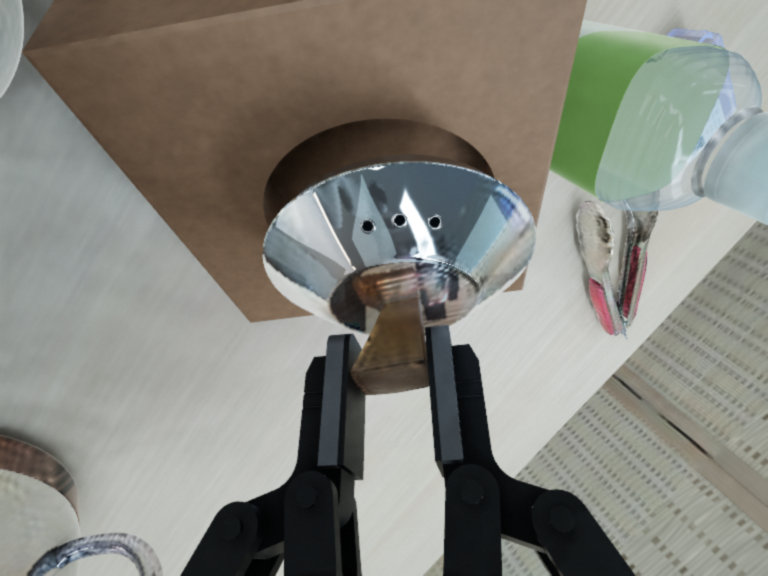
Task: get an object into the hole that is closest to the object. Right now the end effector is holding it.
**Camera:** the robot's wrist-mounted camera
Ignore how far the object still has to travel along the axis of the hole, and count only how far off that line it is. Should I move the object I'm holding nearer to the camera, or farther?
I should move it farther.
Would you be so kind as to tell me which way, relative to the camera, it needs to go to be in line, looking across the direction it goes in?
Away from the camera
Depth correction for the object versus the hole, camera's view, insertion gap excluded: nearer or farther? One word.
farther
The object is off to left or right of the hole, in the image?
Right
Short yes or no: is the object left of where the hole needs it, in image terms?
No
